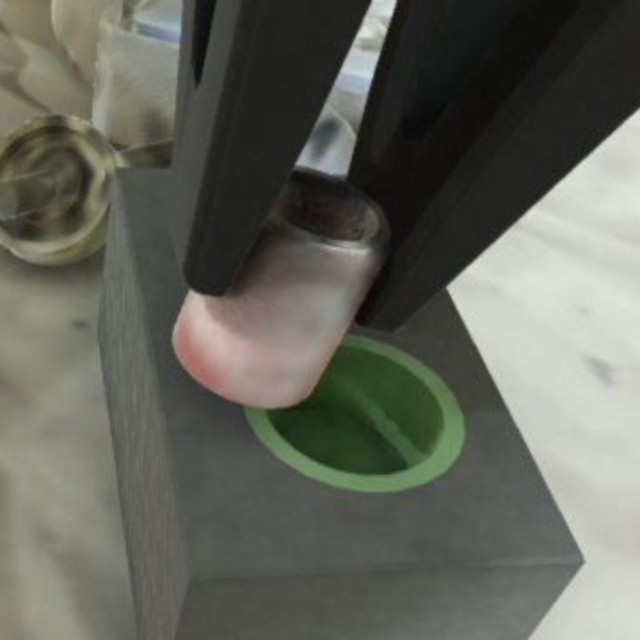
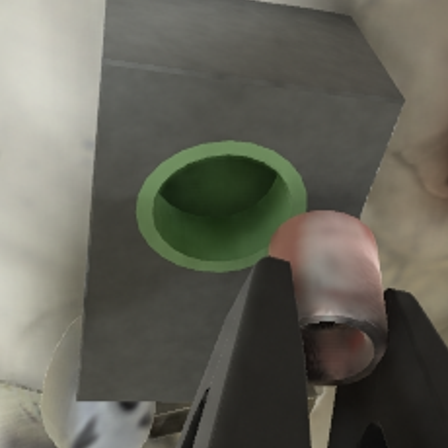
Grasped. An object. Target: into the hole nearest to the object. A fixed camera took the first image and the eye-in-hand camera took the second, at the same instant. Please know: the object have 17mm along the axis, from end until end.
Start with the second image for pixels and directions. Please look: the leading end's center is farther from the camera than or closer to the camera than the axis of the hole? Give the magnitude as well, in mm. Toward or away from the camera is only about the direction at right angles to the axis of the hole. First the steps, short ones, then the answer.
The second image: leading end at (322, 251), hole at (223, 211)
The first image: leading end at (244, 356), hole at (353, 406)
Let g be the gap along the axis, d the offset away from the second image's camera, and s the offset to the right in the second image
s ≈ 11.2 mm
In the second image it looks 7.3 mm out along the axis: 0.62 g + 0.78 d - 0.08 s = 7.3
In the first image it looks -10.8 mm across the axis (right is positive): -0.81 d - 0.59 s = -10.8
Solving: g = 6.7 mm, d = 5.2 mm
Answer: farther, 5.2 mm
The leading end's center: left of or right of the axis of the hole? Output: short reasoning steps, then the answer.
Leading end at (322, 251), hole at (223, 211)
Gap along the axis ≈ 6.7 mm
Pushed straight in, it lands at (311, 219)
Its miss has a component of 83.4 px right
Scale that way ≈ 7.44 px/mm
Offset = 83.4 / 7.44 = 11.2 mm
Answer: right
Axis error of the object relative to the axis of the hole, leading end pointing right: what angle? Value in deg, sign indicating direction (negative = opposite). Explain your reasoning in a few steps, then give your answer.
Leading end at (322, 251)
10 mm back along its center line: (325, 308)
If it were straight, that would be at (341, 307)
The difference has a component of 15.0 px left
At about 8.48 px/mm, that's 15.0 / 8.48 = 1.8 mm
Its back end leans asin(1.8 / 10) = 10° that way, so its leading end points right
Answer: +10
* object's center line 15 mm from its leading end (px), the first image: (307, 221)
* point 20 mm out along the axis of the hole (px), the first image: (415, 243)
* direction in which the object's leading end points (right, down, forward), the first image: [-0.29, 0.72, 0.63]
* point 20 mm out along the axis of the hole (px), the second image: (243, 323)
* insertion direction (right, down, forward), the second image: [-0.17, -0.64, 0.75]
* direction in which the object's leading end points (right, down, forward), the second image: [0.01, -0.65, 0.76]
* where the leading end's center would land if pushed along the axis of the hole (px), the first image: (231, 406)
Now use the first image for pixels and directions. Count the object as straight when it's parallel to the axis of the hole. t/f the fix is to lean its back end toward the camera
true
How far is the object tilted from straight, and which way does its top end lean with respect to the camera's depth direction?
7 degrees, top end away from the camera
